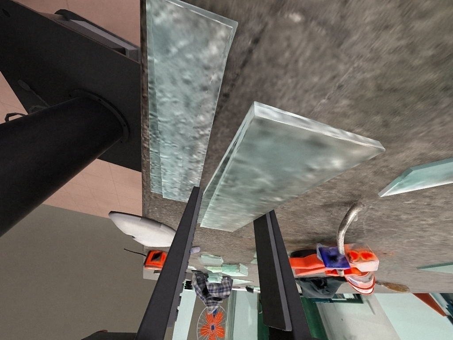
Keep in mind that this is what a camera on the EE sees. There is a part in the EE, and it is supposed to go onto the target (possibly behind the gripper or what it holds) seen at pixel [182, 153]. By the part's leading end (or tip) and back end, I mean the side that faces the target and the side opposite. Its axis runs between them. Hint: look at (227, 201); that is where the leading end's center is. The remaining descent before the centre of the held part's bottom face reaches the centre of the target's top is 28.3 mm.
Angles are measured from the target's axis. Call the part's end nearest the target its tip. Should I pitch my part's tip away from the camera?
Yes.
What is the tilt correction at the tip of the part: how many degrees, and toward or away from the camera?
11.1° away from the camera
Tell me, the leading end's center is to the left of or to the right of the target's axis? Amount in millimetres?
Right, 43 mm
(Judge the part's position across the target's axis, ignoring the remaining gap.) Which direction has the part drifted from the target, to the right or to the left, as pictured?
It has drifted to the right.
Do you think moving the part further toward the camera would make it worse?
No
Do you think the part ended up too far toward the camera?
No
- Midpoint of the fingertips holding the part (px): (230, 200)
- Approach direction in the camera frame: [0.07, -0.70, 0.71]
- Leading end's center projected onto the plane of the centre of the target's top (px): (229, 174)
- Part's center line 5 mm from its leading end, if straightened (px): (226, 206)
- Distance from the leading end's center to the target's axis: 44 mm
